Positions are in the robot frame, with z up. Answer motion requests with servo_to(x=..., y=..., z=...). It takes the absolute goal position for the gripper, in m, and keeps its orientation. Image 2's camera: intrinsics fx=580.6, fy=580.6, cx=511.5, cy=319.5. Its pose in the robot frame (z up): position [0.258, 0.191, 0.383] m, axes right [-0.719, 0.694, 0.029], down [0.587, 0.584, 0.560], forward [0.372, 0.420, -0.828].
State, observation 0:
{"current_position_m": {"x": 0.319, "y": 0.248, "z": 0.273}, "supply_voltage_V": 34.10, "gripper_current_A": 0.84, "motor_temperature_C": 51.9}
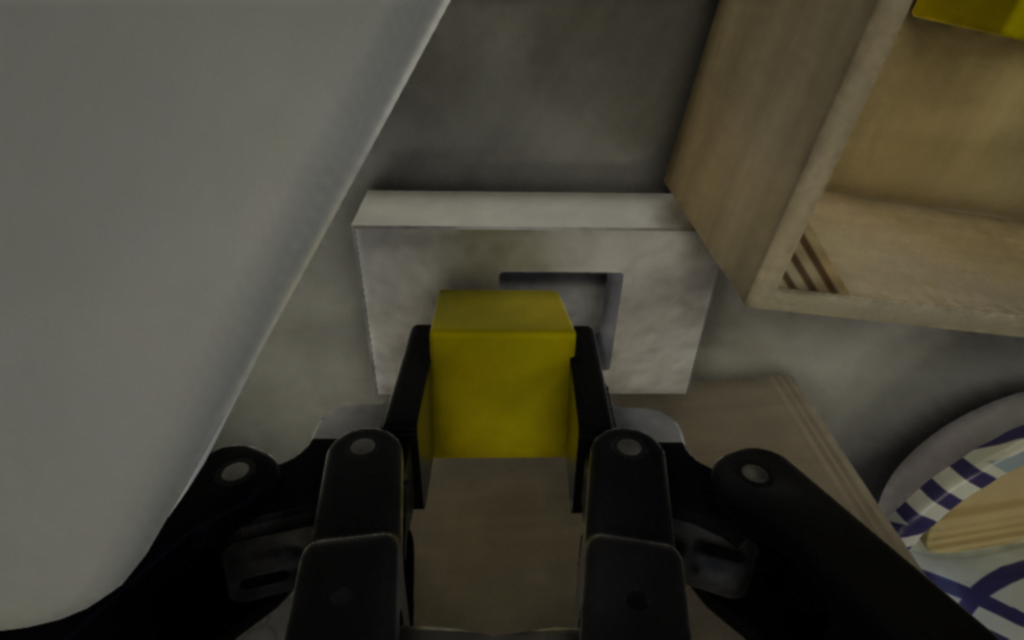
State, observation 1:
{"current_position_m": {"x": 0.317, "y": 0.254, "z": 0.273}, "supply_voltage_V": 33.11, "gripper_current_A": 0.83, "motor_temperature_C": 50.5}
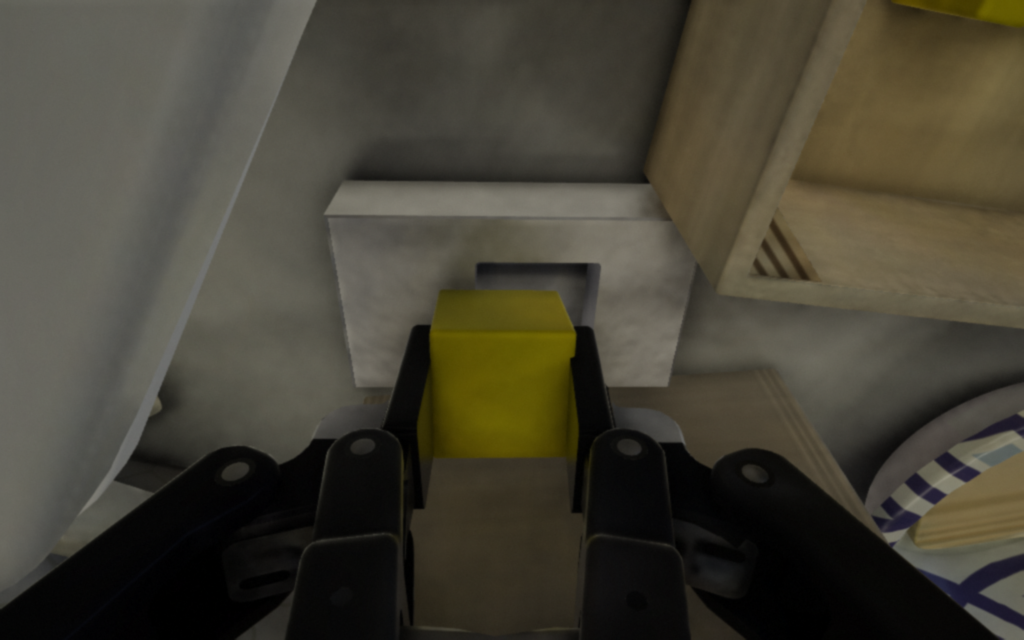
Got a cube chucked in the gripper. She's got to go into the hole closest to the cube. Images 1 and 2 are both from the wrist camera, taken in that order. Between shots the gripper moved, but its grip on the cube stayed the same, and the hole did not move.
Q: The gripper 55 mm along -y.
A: servo_to(x=0.317, y=0.199, z=0.273)
